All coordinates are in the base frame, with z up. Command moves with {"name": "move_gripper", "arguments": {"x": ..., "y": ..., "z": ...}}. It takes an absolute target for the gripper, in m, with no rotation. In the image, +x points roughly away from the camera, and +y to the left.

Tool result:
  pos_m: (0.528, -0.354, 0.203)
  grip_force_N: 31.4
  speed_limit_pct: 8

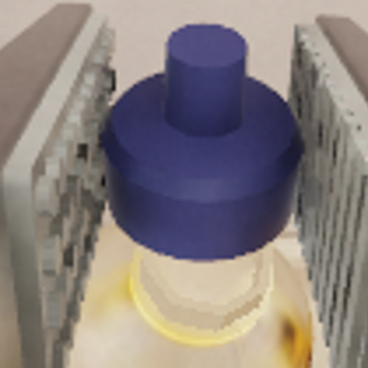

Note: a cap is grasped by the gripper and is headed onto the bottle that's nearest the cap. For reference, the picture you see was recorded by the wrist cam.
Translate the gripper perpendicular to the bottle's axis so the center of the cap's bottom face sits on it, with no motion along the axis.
{"name": "move_gripper", "arguments": {"x": 0.525, "y": -0.357, "z": 0.203}}
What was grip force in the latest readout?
31.4 N
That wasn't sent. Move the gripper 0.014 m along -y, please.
{"name": "move_gripper", "arguments": {"x": 0.528, "y": -0.368, "z": 0.203}}
